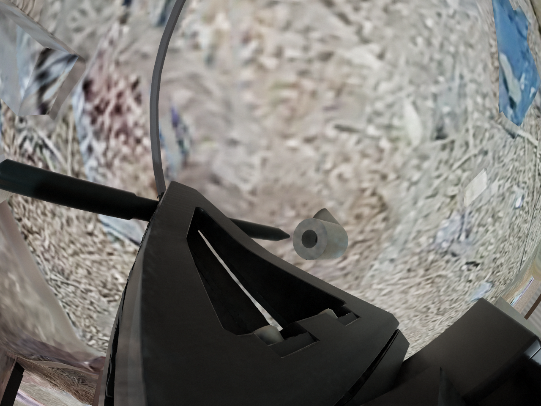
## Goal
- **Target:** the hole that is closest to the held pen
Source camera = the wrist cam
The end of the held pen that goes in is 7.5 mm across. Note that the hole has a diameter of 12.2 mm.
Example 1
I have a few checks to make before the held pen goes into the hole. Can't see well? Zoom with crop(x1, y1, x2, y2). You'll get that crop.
crop(250, 190, 350, 290)
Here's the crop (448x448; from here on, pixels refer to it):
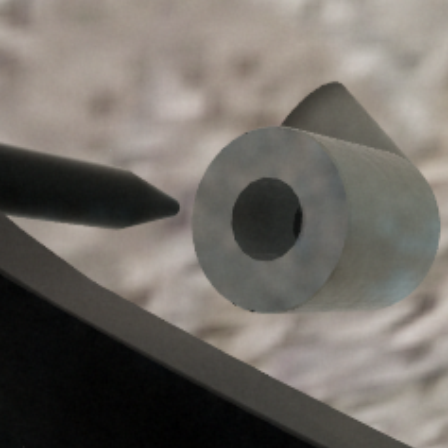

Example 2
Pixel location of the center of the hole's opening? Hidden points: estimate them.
(266, 219)

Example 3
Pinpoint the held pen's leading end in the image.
(180, 208)

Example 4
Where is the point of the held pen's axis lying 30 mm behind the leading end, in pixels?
(27, 183)

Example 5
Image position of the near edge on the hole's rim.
(302, 223)

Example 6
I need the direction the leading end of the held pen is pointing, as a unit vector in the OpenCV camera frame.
[0.61, 0.20, 0.76]

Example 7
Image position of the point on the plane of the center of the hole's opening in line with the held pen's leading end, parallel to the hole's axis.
(265, 218)

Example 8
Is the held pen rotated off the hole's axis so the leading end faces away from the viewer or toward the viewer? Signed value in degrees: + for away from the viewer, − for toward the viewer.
4

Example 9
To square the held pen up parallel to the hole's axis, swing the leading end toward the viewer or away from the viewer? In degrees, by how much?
Toward, 4°

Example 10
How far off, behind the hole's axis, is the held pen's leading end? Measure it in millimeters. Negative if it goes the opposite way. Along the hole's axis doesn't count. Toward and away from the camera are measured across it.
0.0

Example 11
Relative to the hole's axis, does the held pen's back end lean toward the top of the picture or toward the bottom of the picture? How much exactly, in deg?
Up, 1°
